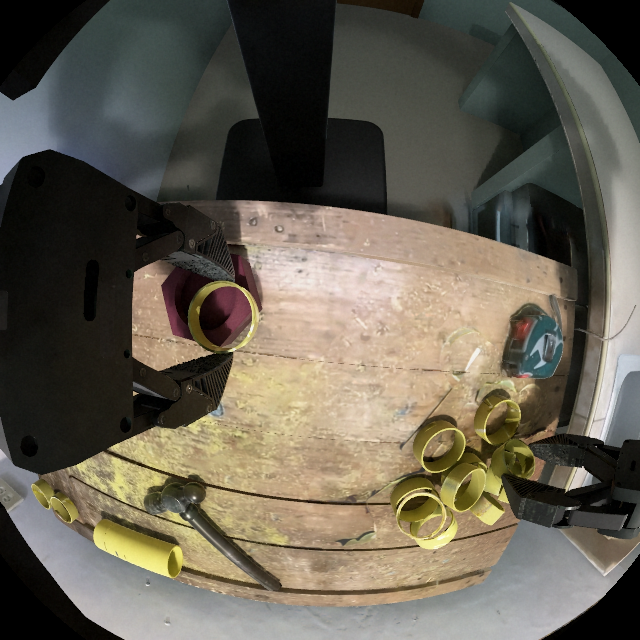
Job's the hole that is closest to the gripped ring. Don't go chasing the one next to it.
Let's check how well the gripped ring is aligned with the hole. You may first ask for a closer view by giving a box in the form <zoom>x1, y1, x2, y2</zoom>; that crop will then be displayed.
<zoom>150, 220, 360, 430</zoom>
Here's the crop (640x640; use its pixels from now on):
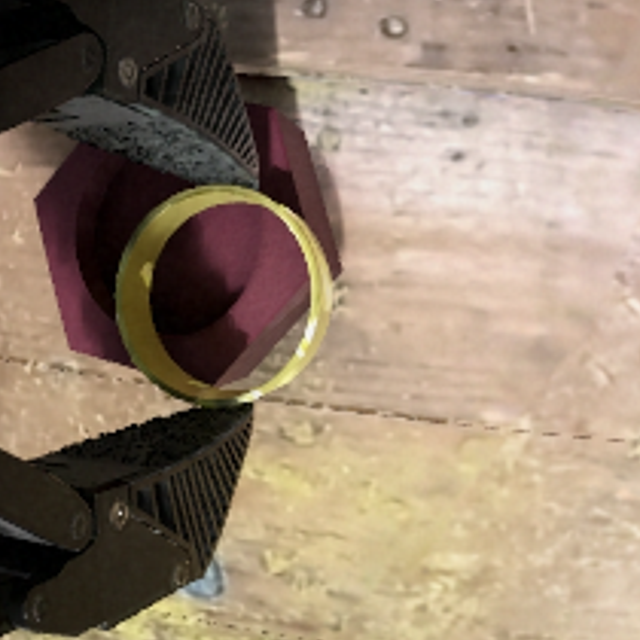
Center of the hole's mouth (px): (164, 231)
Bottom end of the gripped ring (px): (235, 296)
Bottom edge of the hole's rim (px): (155, 338)
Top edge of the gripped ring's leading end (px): (245, 194)
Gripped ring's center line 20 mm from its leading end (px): (213, 295)
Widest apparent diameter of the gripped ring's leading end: 203 px
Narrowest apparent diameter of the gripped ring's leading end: 188 px
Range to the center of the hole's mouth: 22.8 cm
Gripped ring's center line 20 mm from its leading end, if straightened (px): (208, 296)
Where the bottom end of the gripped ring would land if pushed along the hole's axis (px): (240, 295)
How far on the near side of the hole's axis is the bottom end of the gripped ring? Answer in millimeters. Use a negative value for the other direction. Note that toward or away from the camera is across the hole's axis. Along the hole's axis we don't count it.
23.5
